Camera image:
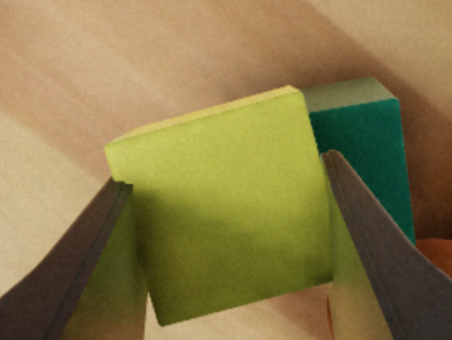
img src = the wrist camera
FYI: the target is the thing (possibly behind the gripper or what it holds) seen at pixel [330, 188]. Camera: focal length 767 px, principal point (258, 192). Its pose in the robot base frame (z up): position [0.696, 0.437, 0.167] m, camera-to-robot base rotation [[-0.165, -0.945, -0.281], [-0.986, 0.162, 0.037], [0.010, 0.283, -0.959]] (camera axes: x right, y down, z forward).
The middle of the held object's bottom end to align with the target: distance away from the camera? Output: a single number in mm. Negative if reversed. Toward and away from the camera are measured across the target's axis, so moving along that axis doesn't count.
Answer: 5
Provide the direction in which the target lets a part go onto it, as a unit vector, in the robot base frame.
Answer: [0.00, 0.00, -1.00]
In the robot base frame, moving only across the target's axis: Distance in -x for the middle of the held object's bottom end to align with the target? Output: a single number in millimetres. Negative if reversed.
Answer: 5
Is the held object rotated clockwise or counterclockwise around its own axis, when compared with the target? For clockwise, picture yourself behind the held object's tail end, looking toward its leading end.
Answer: Counterclockwise
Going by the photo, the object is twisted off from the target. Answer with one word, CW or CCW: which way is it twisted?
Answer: CCW
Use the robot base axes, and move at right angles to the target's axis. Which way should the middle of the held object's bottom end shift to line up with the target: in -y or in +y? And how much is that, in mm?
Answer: 17 mm -y
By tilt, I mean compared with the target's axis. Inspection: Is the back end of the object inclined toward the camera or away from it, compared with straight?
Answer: The back end is inclined 7° toward the camera.
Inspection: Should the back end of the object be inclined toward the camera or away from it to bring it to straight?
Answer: The back end should be inclined 7° away from the camera.
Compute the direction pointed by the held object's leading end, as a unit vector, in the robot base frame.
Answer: [-0.12, 0.01, -0.99]
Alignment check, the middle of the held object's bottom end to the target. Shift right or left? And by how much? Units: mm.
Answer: 17 mm right
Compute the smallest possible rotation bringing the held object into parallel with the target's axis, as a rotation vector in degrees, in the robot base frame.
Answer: [-1, -7, 0]
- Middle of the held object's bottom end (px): (234, 182)
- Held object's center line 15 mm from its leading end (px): (231, 196)
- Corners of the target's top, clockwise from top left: (238, 124), (399, 97), (417, 249), (265, 273)
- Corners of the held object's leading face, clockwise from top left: (133, 128), (292, 84), (331, 234), (178, 275)
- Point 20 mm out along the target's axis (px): (342, 222)
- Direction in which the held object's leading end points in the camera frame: [0.00, -0.16, 0.99]
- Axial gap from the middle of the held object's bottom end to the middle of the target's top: 3 mm
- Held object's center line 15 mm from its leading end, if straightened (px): (232, 207)
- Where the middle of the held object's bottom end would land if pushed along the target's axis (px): (234, 177)
